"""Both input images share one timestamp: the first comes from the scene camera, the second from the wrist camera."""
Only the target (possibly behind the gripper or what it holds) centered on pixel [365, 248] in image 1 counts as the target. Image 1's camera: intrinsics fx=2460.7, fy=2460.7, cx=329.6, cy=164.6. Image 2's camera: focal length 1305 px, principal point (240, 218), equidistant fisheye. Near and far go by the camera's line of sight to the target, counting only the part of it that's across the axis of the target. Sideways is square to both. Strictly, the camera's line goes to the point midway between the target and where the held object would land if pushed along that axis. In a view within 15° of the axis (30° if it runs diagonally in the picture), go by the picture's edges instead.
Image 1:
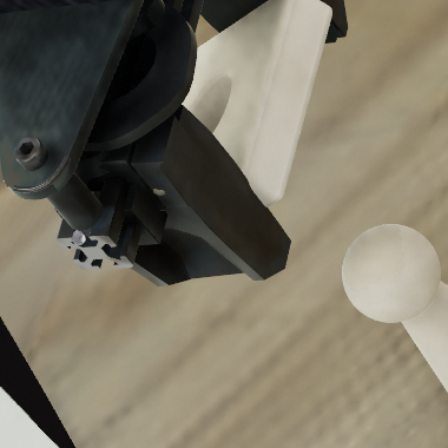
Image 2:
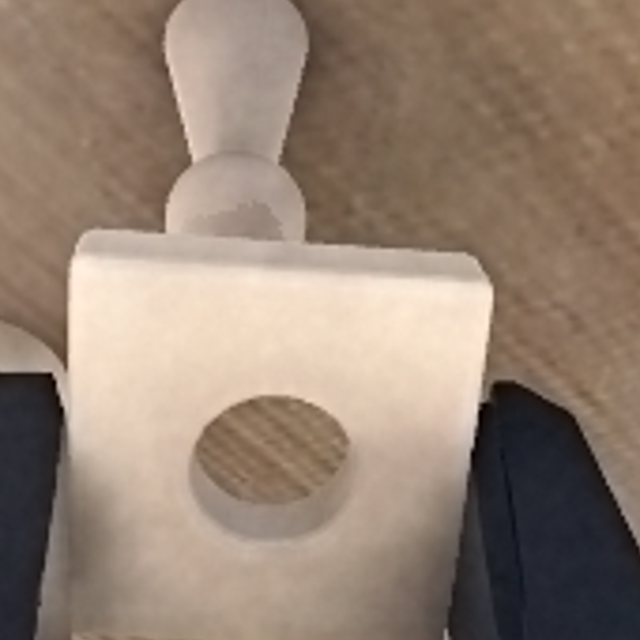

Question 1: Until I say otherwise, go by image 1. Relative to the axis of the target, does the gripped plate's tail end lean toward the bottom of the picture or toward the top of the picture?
Down
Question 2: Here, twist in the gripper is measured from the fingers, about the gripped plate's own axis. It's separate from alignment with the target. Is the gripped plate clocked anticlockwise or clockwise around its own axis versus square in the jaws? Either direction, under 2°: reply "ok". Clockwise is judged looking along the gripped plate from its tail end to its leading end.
Clockwise
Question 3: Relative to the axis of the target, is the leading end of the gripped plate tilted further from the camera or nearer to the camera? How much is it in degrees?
Nearer, 15.9°
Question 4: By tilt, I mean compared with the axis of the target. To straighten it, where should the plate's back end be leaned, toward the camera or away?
It should be leaned toward the camera.
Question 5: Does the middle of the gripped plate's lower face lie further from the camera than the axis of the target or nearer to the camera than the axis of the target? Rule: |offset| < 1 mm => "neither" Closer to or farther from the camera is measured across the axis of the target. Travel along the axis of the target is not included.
Further
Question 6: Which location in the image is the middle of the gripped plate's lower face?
(246, 140)
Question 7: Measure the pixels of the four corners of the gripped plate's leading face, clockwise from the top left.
(211, 87), (337, 6), (286, 200), (158, 270)
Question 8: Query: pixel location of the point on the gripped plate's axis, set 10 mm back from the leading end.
(203, 117)
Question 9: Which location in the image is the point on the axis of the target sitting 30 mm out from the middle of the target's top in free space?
(281, 169)
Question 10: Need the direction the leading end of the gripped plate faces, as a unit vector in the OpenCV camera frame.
[0.80, 0.44, 0.40]
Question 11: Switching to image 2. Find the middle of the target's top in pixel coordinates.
(235, 263)
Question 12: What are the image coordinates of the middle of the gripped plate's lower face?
(267, 431)
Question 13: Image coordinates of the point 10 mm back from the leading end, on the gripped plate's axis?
(270, 471)
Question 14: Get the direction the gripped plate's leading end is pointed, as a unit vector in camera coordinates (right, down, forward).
[-0.01, -0.27, 0.96]
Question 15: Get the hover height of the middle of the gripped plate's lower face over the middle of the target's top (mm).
36.3 mm
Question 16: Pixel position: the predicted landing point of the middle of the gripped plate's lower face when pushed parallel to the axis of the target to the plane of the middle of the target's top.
(262, 235)
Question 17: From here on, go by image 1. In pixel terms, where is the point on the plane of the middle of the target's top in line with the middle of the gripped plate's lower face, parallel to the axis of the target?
(348, 237)
